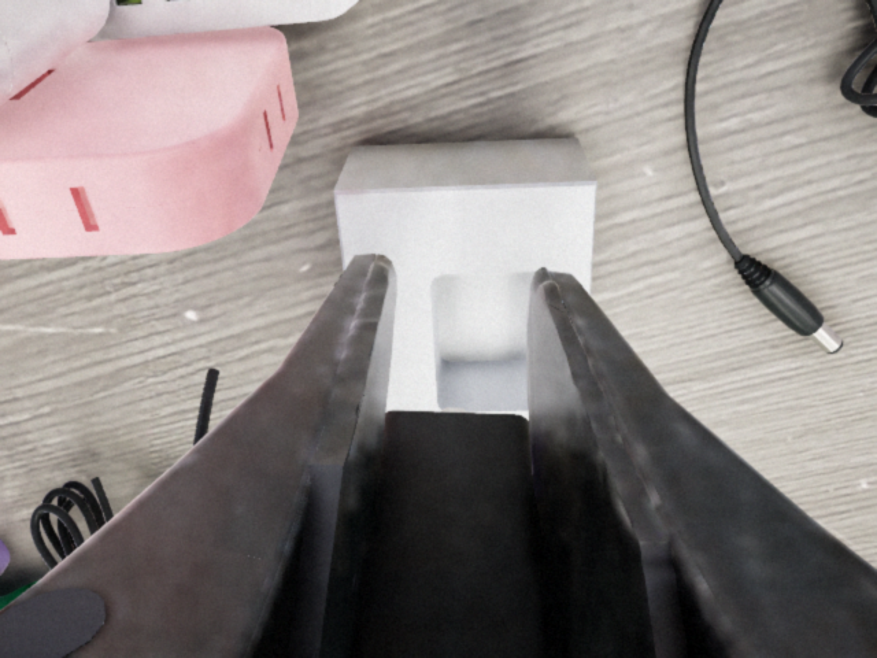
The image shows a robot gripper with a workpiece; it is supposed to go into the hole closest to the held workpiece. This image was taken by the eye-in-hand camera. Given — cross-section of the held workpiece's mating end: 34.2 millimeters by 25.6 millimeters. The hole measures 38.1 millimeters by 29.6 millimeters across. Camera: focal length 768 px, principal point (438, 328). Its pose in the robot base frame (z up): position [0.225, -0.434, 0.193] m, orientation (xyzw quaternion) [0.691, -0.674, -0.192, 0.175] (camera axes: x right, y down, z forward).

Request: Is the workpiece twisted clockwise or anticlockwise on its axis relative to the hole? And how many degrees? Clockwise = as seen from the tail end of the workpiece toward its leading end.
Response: clockwise, 4°
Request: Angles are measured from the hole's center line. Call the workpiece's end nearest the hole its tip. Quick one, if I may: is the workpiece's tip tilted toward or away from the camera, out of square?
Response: Away
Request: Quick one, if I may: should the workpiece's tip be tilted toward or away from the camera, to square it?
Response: Toward
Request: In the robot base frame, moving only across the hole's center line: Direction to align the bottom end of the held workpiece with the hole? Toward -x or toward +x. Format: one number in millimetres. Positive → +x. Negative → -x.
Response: -0.1
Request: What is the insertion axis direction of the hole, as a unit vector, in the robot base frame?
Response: [0.00, 0.00, -1.00]
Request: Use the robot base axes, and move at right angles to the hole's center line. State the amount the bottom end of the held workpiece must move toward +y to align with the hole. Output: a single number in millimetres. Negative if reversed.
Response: -9.7
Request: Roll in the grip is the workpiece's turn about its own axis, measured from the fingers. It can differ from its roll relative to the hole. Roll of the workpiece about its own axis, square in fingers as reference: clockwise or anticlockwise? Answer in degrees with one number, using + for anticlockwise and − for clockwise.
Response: +1
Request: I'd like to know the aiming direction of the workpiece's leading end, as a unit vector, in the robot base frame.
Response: [-0.04, 0.00, -1.00]
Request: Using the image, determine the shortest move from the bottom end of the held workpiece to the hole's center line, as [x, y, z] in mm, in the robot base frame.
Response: [-0.1, -9.7, 0.0]
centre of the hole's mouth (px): (496, 345)
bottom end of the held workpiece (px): (453, 437)
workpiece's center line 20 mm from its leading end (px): (451, 505)
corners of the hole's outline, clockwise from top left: (429, 274), (562, 270), (557, 410), (437, 412)
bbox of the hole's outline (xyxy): [429, 270, 562, 412]
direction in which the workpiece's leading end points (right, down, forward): [0.03, -0.46, 0.89]
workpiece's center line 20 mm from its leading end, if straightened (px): (452, 509)
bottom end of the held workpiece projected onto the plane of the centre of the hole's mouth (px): (455, 344)
